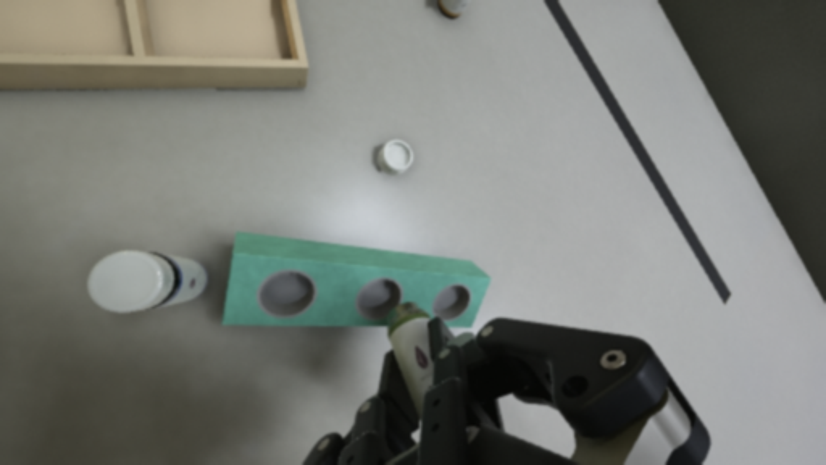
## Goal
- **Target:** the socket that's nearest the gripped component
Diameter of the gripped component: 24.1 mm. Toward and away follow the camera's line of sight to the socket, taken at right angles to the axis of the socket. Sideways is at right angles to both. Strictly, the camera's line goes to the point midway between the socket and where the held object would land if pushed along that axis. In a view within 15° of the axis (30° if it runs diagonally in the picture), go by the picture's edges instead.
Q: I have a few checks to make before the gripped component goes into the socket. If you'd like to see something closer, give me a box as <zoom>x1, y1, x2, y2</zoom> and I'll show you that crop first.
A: <zoom>300, 210, 480, 390</zoom>
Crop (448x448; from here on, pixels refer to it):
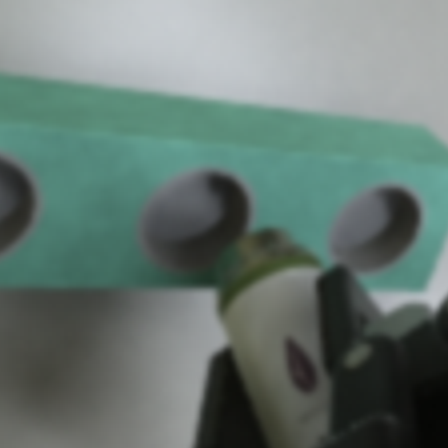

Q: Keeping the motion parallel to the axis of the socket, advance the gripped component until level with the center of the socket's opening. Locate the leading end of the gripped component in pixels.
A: (236, 224)

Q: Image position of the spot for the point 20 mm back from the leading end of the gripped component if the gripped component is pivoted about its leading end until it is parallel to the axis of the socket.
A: (291, 314)

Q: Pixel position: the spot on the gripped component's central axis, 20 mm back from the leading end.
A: (291, 335)

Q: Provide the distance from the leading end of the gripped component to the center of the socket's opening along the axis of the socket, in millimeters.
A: 12.2

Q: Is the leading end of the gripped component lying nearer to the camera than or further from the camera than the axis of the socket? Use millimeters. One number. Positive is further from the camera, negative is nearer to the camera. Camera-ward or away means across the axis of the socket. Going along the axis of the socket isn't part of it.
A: 6.5

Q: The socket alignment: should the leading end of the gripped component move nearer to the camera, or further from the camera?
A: Nearer

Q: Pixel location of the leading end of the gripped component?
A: (255, 255)

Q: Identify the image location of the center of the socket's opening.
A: (198, 221)

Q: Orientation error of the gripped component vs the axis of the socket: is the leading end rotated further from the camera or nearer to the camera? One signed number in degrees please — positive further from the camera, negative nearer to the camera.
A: -18

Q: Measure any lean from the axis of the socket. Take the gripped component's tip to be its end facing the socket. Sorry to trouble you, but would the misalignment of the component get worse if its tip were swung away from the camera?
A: No

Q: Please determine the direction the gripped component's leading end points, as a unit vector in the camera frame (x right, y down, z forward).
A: [-0.38, -0.65, 0.66]
